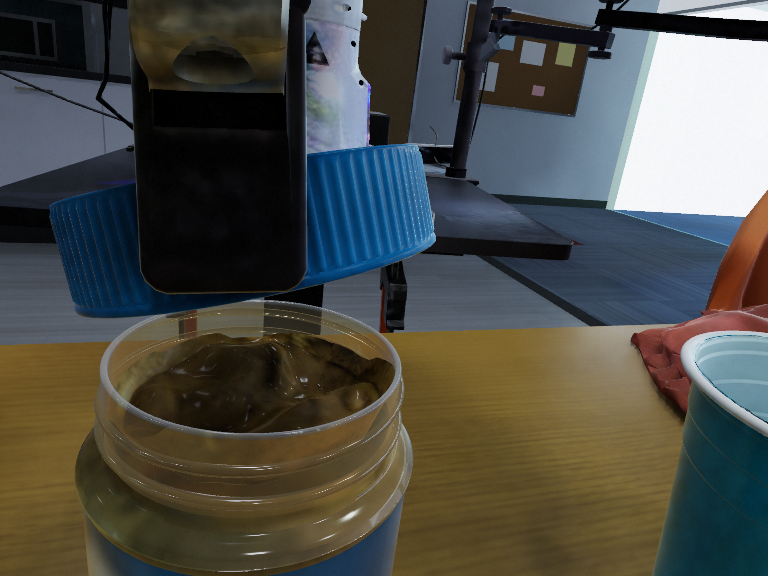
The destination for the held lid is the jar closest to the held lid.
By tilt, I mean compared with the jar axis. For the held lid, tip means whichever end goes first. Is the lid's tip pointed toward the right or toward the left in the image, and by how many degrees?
Toward the right, 15°
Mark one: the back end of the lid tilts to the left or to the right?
left
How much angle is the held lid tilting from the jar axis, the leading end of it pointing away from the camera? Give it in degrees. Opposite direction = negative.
-11
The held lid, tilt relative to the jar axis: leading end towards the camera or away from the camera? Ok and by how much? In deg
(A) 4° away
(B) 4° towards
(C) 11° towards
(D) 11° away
C
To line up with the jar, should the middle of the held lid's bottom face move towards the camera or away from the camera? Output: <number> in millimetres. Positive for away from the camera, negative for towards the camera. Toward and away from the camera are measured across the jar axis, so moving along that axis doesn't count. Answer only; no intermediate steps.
-1
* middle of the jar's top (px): [260, 350]
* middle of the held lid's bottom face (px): [267, 267]
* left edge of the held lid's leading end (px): [86, 303]
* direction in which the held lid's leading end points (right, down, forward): [0.17, 0.97, 0.19]
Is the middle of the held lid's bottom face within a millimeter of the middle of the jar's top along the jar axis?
no
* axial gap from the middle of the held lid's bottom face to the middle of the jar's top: 19 mm
